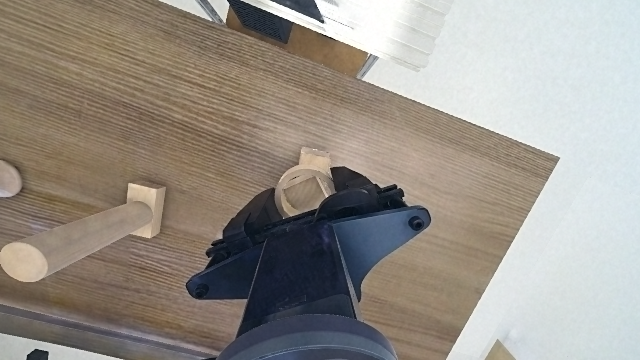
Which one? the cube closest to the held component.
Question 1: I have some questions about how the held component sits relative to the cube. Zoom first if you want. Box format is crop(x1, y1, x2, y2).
crop(250, 140, 360, 250)
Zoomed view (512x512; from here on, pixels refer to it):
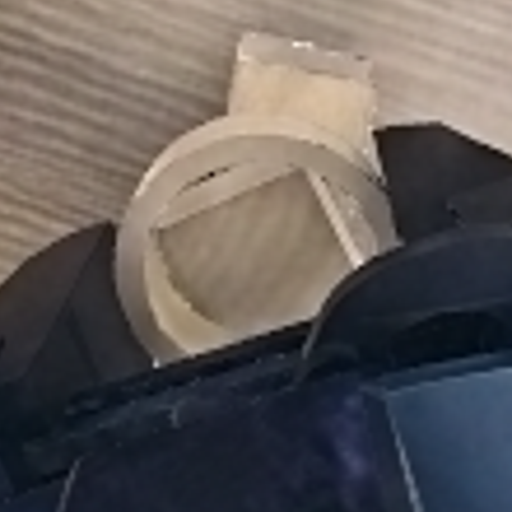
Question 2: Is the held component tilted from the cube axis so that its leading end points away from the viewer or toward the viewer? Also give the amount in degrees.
4° toward
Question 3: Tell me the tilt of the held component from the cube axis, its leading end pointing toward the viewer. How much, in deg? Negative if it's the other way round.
+4
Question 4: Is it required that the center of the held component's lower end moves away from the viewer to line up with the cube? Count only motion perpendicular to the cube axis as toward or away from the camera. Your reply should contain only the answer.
Yes
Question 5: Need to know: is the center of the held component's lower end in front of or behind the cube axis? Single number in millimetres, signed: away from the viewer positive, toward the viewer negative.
-9
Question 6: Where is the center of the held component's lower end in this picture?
(263, 239)
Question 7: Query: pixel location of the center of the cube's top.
(263, 270)
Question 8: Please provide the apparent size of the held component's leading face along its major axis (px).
266
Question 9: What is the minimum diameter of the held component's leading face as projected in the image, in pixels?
245
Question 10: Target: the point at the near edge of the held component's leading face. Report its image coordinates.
(279, 109)
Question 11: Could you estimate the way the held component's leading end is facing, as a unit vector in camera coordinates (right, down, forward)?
[-0.06, -0.28, 0.96]
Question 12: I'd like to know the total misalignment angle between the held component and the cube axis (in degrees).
5
